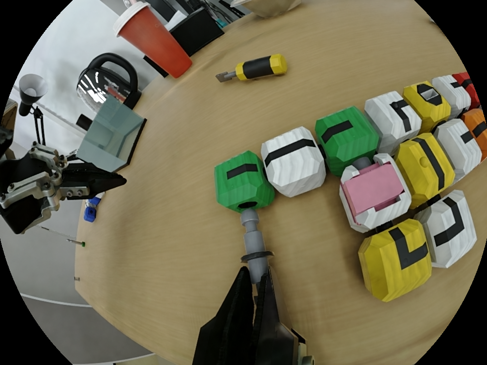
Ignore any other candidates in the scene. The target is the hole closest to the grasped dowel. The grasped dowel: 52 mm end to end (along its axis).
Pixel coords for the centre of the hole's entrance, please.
(247, 205)
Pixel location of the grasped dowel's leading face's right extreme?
(256, 210)
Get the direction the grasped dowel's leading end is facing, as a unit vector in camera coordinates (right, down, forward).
[-0.15, -0.81, 0.57]
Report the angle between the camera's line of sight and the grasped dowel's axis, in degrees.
65°
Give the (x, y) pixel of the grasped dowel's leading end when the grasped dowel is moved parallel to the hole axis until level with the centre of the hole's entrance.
(247, 205)
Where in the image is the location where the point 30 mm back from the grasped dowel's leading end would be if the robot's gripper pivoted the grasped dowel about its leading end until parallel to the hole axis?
(258, 265)
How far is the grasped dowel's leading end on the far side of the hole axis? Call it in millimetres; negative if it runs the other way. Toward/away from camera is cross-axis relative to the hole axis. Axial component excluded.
+0.2
